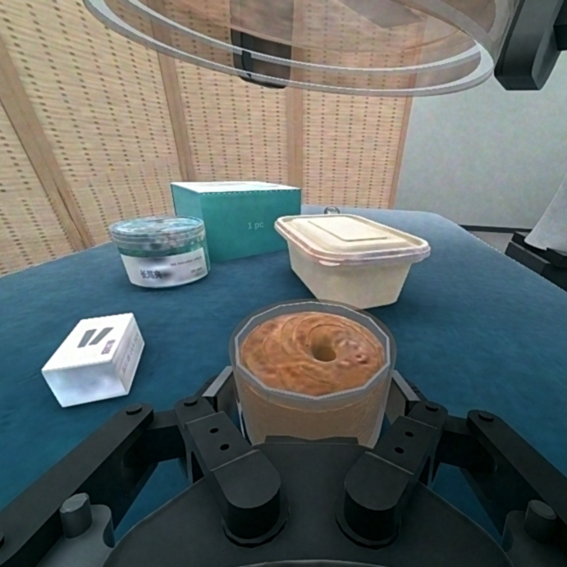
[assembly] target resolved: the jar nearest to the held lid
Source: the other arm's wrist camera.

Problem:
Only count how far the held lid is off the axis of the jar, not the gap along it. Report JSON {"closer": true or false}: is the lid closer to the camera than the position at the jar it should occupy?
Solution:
{"closer": true}
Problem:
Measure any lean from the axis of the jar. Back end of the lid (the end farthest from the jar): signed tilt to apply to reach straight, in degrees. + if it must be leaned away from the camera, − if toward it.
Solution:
4°
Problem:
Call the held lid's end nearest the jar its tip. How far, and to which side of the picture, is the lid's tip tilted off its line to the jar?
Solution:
5° to the left
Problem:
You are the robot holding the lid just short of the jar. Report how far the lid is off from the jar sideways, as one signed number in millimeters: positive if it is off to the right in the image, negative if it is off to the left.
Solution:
-5.2 mm
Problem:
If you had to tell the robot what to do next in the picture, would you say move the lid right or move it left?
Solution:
I'd say move it right.
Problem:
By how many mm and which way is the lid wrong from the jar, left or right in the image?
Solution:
5.2 mm left
